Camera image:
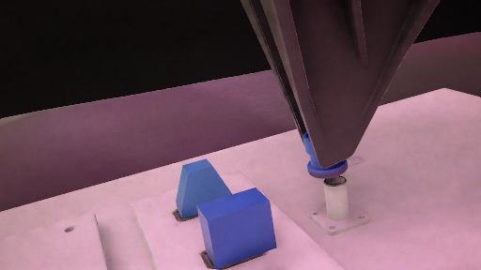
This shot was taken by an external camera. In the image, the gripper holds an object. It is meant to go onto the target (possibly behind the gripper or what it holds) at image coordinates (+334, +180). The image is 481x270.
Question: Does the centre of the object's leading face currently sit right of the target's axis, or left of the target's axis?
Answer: left

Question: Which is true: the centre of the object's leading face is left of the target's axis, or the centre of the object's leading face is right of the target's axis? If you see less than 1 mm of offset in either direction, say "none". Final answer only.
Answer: left

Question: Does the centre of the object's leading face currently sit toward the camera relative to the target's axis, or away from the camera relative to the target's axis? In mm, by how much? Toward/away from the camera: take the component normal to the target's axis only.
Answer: 0.9 mm toward

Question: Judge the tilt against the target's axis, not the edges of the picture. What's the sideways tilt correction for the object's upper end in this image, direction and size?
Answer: Right, 4°

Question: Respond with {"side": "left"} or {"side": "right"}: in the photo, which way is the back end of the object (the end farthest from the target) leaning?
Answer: {"side": "left"}

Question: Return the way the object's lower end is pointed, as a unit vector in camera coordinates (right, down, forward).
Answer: [0.22, 0.91, 0.34]

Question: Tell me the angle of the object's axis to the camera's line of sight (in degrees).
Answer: 64

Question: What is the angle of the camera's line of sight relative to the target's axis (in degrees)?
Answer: 64

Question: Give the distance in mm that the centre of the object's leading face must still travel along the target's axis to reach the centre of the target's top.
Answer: 4.6 mm
